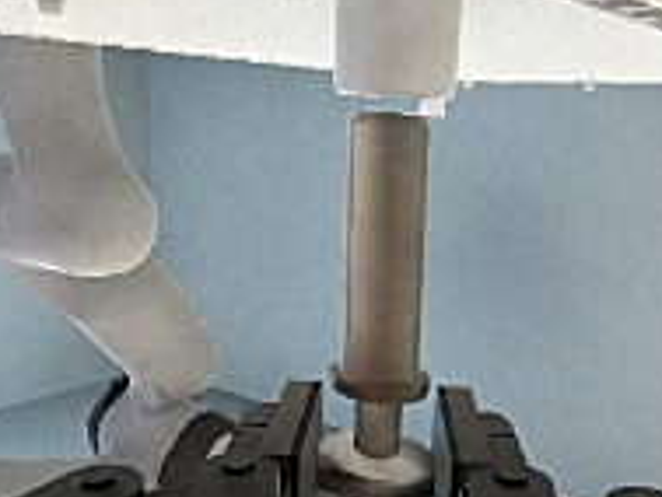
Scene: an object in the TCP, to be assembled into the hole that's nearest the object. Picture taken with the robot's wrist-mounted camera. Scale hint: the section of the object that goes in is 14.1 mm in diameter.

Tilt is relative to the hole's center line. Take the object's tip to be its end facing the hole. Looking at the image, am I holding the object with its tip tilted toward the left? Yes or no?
No
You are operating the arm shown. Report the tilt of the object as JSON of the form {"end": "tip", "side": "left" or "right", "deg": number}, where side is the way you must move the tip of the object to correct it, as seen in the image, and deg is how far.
{"end": "tip", "side": "left", "deg": 1.6}
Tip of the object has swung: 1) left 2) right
2
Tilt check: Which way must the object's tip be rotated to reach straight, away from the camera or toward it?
The tip must be rotated 6.1° away from the camera.
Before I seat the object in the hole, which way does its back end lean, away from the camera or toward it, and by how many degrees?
Away from the camera, by 6.1 degrees.
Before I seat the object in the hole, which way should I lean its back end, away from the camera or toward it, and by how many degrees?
Toward the camera, by 6.1 degrees.
